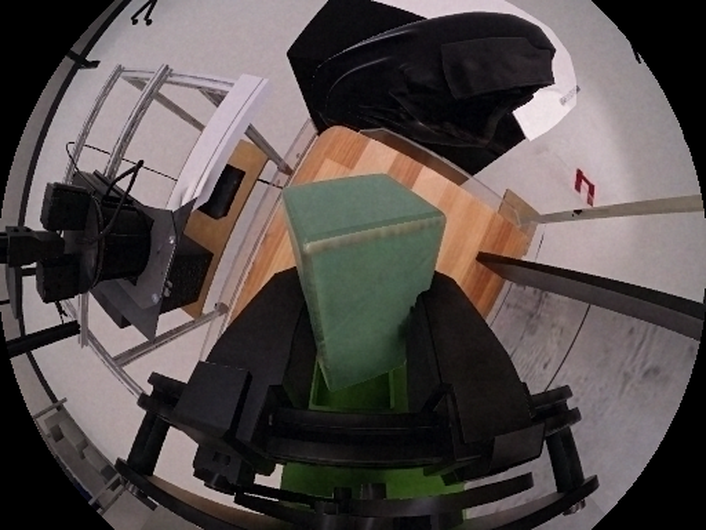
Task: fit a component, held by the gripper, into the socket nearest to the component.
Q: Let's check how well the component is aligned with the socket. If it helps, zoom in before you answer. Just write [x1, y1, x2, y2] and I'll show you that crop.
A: [100, 90, 500, 490]
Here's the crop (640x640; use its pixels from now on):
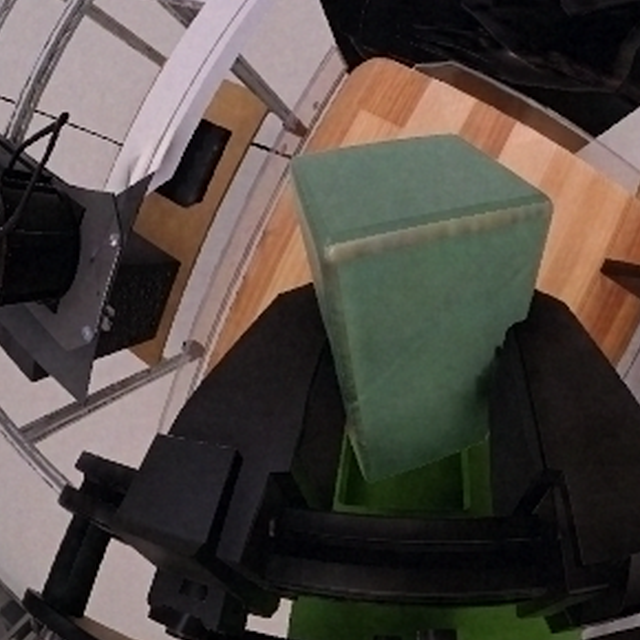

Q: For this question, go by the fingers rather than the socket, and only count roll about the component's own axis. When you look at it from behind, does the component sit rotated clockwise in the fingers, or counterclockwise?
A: counterclockwise

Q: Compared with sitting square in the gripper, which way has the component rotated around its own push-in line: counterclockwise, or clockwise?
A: It has rotated counterclockwise, by 24 degrees.

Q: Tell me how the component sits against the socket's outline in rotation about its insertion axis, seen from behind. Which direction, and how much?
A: Counterclockwise, 23 degrees

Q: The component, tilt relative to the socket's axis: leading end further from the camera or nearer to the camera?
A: further

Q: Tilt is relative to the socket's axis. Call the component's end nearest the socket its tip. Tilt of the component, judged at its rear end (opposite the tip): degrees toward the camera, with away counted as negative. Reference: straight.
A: 3°

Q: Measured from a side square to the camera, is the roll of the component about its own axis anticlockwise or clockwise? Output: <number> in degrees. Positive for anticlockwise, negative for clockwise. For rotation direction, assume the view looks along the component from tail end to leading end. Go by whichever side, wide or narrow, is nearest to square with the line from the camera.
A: +21

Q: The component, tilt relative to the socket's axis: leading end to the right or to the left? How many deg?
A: 1° right

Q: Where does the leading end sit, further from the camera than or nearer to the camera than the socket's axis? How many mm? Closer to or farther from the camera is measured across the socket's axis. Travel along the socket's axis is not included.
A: 0.2 mm further
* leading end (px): (406, 415)
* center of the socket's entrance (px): (406, 453)
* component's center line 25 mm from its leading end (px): (406, 348)
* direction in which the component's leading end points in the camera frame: [0.01, 0.78, 0.63]
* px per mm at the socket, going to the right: 3.6
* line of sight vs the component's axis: 31°
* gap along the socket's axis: 19.4 mm
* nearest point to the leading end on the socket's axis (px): (407, 416)
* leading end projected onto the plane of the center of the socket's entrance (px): (405, 452)
